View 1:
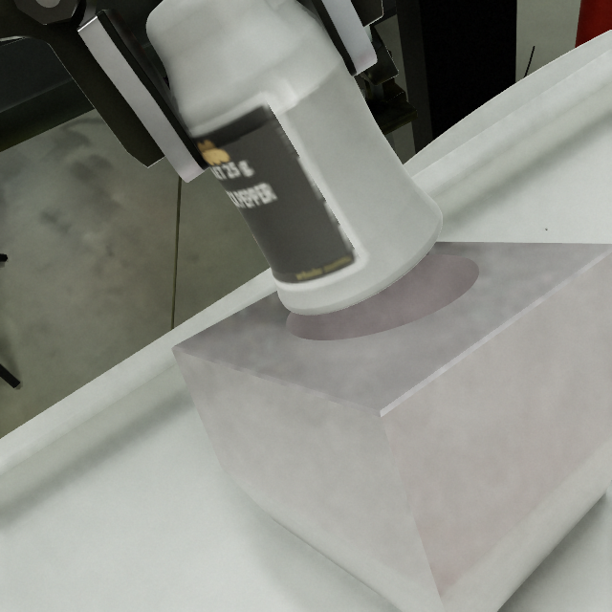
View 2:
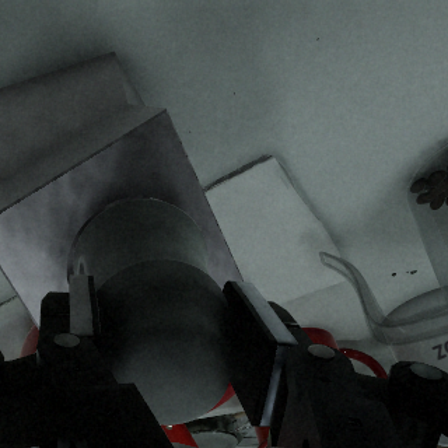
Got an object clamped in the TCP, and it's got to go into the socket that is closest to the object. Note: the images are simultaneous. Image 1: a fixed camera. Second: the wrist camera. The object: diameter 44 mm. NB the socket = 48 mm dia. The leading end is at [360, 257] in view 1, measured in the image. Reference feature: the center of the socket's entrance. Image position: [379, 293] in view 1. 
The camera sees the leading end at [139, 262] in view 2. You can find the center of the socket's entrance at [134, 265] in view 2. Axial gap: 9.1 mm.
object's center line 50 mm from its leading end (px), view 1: [250, 73]
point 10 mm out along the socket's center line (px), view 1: [368, 255]
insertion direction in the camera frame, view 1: [0.31, 0.90, 0.31]
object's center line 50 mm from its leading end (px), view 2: [160, 338]
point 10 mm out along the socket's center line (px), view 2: [144, 274]
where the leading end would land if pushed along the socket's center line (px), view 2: [130, 255]
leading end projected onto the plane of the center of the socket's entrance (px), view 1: [371, 291]
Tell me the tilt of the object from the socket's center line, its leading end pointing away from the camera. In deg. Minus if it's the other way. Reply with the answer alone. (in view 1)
+9
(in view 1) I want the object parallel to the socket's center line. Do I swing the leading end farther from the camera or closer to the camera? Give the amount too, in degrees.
closer, 9 deg
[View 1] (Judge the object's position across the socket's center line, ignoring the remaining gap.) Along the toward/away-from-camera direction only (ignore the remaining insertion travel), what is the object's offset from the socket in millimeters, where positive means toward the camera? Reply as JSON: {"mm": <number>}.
{"mm": -4}
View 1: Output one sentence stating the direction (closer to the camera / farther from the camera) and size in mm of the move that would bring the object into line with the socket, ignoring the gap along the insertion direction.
Move it 4 mm closer to the camera.
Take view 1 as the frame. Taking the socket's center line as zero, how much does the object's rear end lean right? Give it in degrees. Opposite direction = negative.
-12
